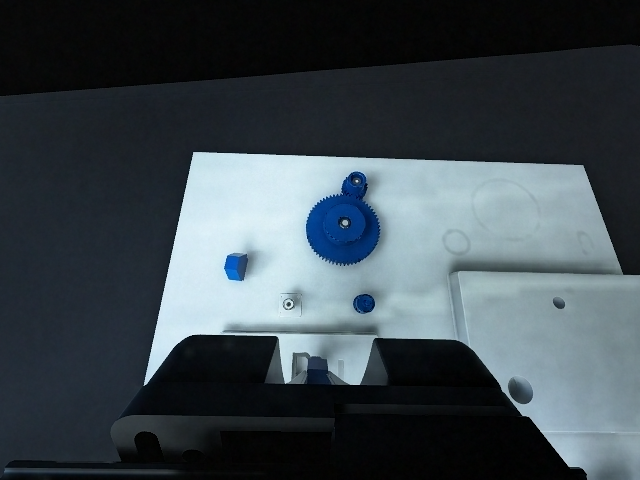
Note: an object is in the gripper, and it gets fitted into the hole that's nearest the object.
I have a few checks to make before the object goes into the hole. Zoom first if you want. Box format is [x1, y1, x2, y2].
[260, 310, 360, 410]
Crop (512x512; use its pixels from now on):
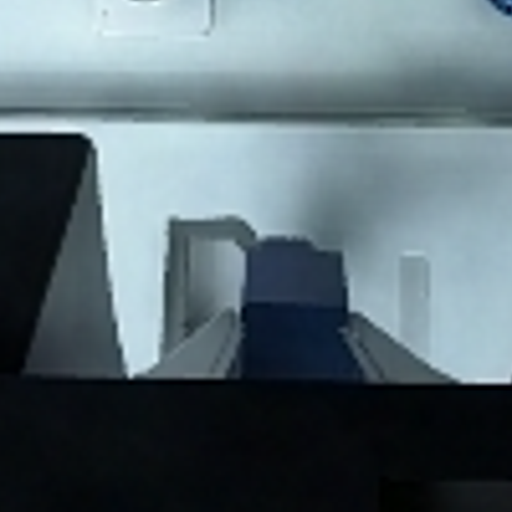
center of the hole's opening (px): (217, 312)
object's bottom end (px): (289, 303)
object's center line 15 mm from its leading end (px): (289, 356)
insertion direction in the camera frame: [-0.03, 0.30, 0.95]
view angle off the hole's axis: 12°
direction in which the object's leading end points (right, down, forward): [-0.02, 0.12, 0.99]
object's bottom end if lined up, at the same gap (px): (214, 326)
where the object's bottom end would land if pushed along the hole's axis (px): (288, 290)

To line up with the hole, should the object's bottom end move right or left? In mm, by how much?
left, 10 mm

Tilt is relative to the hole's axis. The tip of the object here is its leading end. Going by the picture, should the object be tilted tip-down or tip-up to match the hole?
tip-down

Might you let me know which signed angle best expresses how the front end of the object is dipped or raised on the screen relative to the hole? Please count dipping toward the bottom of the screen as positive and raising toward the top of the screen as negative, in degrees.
-10°

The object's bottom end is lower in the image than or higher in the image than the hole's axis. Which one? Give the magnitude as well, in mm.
higher, 3 mm

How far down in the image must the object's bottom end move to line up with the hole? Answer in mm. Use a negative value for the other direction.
3
